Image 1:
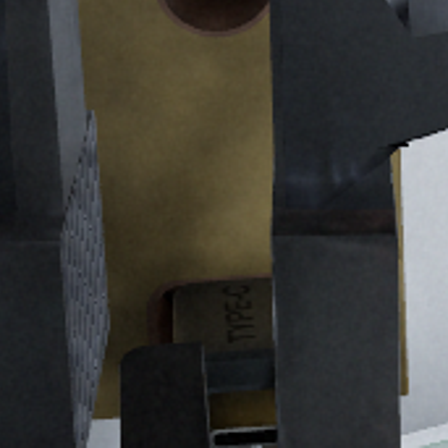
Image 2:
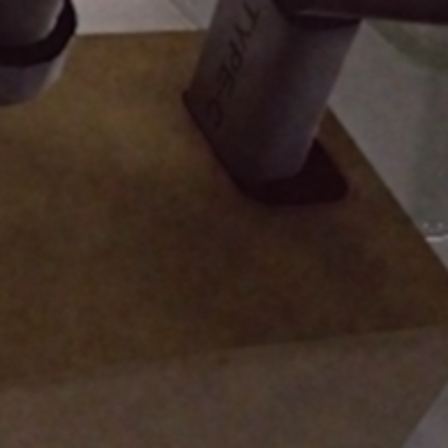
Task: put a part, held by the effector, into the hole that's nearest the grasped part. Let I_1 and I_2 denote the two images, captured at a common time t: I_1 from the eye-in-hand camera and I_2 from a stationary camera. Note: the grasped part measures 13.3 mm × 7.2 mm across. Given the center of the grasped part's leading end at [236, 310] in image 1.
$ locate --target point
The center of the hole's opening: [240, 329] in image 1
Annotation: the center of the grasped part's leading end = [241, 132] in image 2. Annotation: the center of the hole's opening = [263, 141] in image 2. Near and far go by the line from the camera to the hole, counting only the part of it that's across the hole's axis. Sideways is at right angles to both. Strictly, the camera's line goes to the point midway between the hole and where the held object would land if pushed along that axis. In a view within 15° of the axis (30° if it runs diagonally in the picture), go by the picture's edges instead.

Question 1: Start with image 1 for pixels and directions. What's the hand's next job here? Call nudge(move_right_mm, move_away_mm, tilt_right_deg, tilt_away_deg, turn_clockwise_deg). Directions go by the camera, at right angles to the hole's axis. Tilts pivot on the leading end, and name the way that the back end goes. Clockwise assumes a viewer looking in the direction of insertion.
nudge(0.2, 3.2, 0, 5, 0)
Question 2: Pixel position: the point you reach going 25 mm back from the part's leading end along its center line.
[250, 432]
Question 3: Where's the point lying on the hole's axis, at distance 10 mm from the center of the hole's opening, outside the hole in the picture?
[246, 382]
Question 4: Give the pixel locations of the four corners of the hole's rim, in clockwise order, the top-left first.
[153, 287], [320, 274], [325, 370], [161, 383]
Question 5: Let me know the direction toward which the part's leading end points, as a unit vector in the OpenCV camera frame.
[-0.03, -0.21, 0.98]
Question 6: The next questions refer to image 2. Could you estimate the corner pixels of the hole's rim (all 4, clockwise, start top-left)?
[171, 85], [275, 80], [360, 200], [250, 209]
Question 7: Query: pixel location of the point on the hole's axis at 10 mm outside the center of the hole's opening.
[306, 51]
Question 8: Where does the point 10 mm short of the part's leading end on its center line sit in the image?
[275, 41]
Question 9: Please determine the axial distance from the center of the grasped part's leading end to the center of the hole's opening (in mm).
2 mm
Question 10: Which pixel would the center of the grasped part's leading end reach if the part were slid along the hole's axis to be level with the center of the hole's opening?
[235, 145]
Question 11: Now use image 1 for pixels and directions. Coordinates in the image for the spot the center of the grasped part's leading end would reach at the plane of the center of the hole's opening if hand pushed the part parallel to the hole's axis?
[235, 303]
